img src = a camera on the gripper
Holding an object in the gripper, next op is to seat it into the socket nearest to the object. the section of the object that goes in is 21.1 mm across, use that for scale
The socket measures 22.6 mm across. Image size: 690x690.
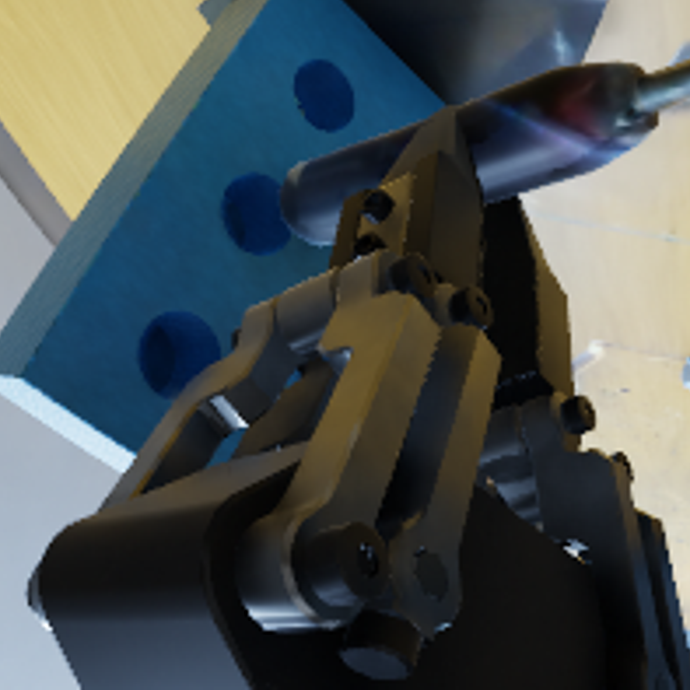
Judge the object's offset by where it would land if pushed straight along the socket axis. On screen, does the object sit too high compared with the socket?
No
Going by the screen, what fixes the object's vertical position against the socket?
Bring it higher
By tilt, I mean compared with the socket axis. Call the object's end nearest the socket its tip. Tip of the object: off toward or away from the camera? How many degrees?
Toward, 6°
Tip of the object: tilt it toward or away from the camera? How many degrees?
Away, 6°
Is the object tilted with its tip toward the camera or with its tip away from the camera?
It's tilted 6° with its tip toward the camera.
